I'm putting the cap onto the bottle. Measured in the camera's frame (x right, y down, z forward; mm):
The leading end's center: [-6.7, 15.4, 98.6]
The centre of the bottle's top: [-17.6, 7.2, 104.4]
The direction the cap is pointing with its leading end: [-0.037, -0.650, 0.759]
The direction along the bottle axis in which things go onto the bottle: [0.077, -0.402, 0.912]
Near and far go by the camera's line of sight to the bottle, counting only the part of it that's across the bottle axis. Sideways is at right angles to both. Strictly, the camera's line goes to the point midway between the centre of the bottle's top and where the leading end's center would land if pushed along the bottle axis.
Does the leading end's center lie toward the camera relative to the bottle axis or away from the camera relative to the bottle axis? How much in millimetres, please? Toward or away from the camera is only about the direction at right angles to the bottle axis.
away, 0.9 mm
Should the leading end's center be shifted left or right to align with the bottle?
left
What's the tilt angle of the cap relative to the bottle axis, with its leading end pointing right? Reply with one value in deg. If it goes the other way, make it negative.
-11.7
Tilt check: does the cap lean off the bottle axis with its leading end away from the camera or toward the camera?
toward
